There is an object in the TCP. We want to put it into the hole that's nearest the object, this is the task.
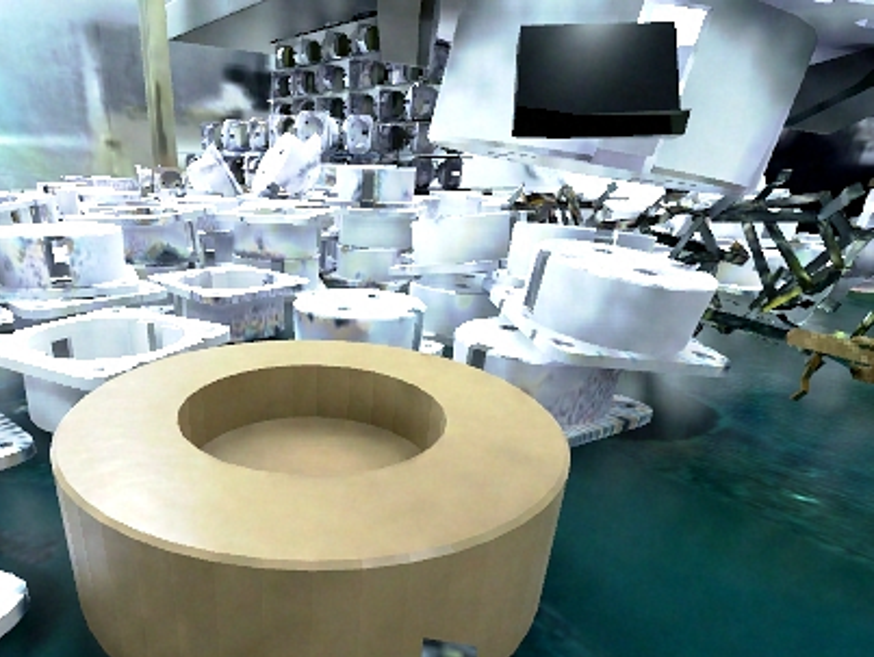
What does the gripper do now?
Swing the object's upper end 9° to the left, pivoting on its bottom. Shift the object 35 mm to the left and 8 mm nearer to the camera. Then guide it straight in.
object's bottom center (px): [576, 169]
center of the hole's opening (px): [312, 408]
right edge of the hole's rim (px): [447, 421]
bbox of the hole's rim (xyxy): [178, 365, 447, 475]
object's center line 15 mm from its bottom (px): [618, 40]
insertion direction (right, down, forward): [-0.02, 0.91, 0.41]
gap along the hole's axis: 36 mm
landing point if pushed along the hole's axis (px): [532, 408]
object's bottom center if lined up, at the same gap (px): [315, 164]
